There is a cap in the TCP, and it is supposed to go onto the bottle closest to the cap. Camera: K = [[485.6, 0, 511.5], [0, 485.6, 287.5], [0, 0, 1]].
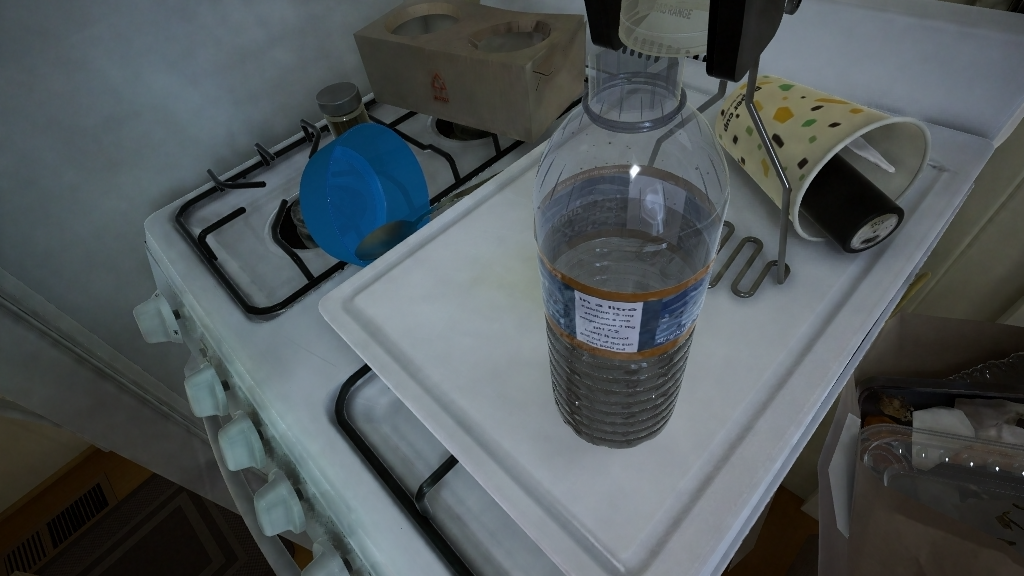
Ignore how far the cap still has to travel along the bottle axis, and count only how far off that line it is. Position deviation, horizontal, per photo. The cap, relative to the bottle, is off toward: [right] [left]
Right
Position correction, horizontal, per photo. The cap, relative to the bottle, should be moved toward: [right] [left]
Left
